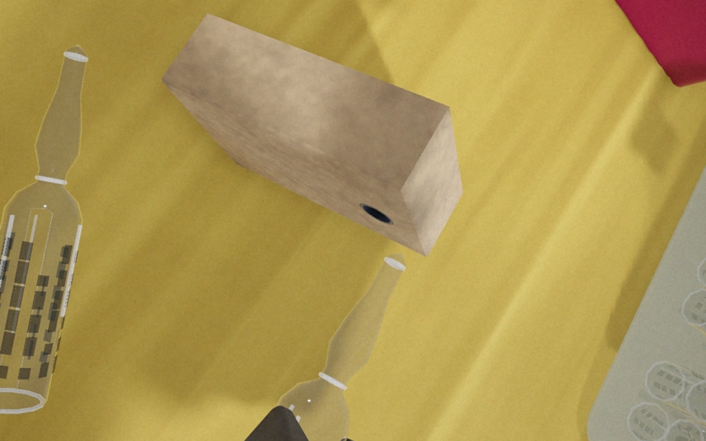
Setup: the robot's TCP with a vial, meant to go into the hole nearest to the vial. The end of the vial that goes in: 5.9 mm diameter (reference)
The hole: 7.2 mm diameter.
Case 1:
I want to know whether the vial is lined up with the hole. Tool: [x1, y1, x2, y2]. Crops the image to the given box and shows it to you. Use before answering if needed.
[300, 190, 500, 390]
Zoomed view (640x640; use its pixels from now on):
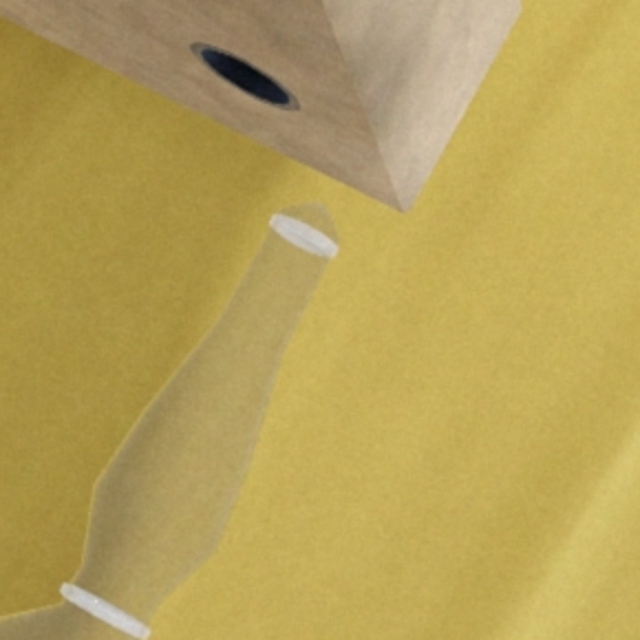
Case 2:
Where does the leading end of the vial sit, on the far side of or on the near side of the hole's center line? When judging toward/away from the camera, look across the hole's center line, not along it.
far side
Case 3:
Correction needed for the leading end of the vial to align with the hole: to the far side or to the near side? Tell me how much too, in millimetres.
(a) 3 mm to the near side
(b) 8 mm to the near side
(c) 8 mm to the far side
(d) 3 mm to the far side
a
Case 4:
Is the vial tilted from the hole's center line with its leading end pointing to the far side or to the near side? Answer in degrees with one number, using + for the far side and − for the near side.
0
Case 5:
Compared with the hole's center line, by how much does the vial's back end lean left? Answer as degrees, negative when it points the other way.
-2
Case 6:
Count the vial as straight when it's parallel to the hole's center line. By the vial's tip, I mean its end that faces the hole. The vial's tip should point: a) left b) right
b
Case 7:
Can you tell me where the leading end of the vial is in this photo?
[323, 199]
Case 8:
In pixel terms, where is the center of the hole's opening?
[245, 77]
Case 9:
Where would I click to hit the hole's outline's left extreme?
[200, 51]
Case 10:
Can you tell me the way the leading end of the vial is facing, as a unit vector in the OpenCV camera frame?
[0.47, -0.86, 0.20]
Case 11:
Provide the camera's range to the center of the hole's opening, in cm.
14.0 cm
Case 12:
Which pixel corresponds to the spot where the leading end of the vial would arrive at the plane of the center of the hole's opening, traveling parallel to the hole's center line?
[351, 149]
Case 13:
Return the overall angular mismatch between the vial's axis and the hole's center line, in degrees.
2
